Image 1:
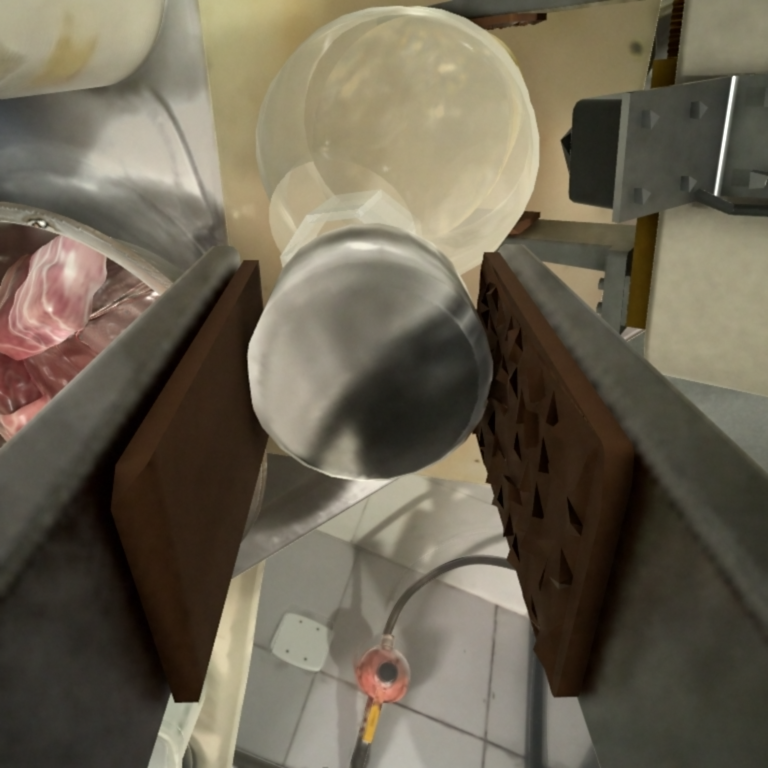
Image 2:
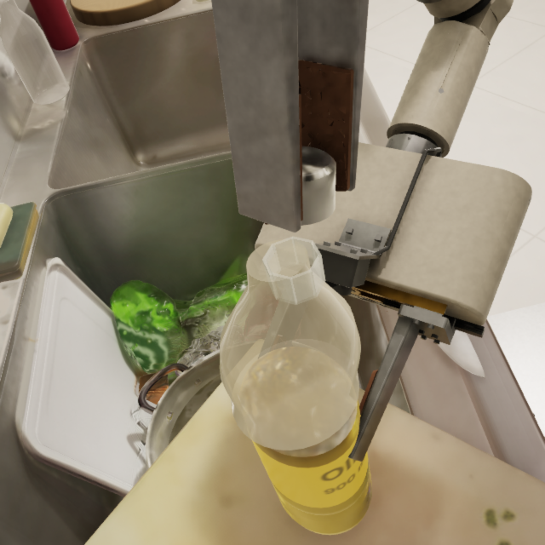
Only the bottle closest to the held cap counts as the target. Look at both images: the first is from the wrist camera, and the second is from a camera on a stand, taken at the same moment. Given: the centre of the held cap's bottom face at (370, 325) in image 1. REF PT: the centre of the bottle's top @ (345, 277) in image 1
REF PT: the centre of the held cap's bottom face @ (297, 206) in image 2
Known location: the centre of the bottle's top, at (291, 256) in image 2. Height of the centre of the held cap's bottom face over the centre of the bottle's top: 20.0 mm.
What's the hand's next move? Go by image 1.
Swing the held cap's tail end 14 deg left, pivoting on its leading end. Shift the held cap 9.5 mm left. Then push it straight on.
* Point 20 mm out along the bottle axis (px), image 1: (309, 320)
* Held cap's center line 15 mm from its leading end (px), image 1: (370, 370)
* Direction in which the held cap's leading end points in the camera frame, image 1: [-0.02, -0.47, 0.88]
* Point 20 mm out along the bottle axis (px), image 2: (284, 221)
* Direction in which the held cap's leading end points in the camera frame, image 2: [0.04, 0.82, 0.58]
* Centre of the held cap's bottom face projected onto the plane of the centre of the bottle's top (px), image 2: (304, 242)
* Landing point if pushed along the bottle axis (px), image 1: (397, 280)
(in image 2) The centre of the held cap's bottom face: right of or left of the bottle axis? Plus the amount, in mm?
6.2 mm right
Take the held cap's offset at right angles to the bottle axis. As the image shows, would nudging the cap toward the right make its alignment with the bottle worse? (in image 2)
Yes
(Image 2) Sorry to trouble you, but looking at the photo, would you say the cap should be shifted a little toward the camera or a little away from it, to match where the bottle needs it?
toward
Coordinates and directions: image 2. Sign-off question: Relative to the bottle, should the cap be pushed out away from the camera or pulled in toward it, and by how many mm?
In toward the camera, 7.1 mm
